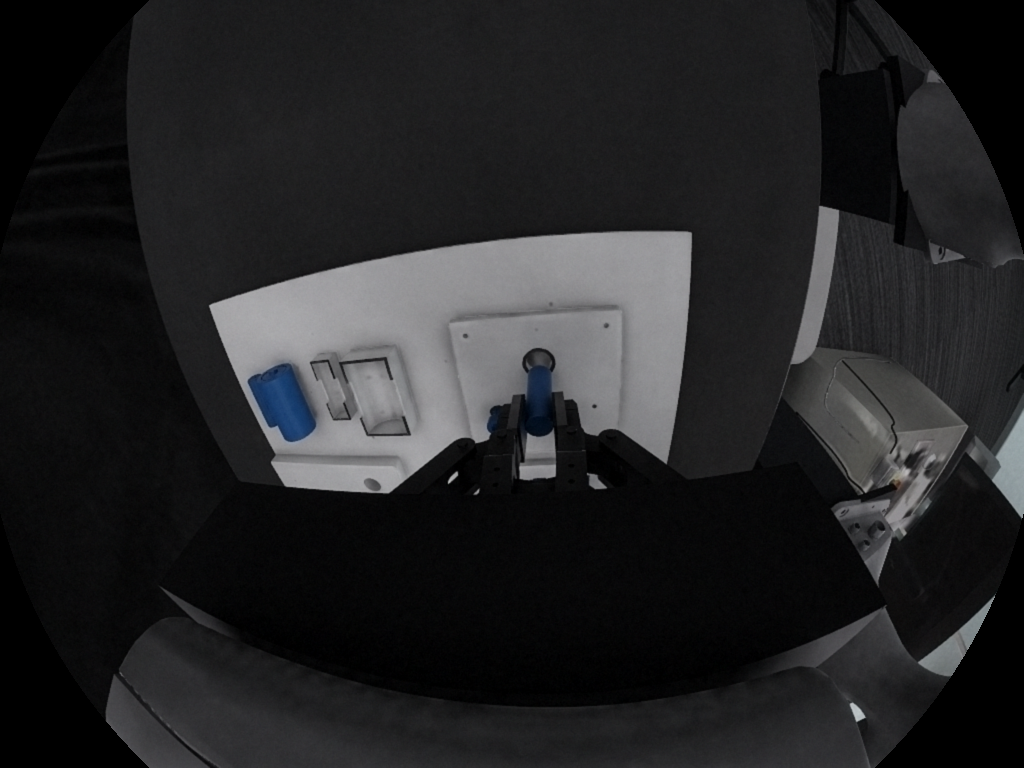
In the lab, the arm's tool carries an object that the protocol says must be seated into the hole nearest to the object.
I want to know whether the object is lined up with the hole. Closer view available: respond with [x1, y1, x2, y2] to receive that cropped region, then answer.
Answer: [480, 310, 600, 430]
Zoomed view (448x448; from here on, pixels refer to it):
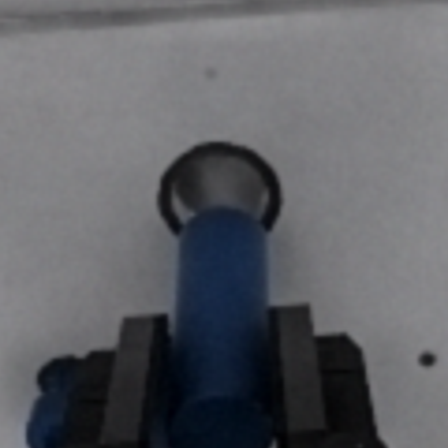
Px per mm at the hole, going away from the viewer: 5.0
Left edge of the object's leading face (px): (177, 243)
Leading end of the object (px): (223, 244)
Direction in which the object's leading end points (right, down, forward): [0.07, -0.58, 0.81]
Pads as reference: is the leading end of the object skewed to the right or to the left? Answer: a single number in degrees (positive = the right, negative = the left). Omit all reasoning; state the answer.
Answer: 1
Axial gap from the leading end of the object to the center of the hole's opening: 7.2 mm
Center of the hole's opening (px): (219, 198)
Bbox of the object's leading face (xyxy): [177, 205, 269, 281]
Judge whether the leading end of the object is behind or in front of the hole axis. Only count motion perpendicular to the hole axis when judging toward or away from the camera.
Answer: Behind
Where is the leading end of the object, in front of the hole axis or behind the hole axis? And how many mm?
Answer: 5.2 mm behind
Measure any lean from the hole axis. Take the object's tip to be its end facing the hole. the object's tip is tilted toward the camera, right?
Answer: yes
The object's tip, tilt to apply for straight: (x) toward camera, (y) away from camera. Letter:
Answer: y
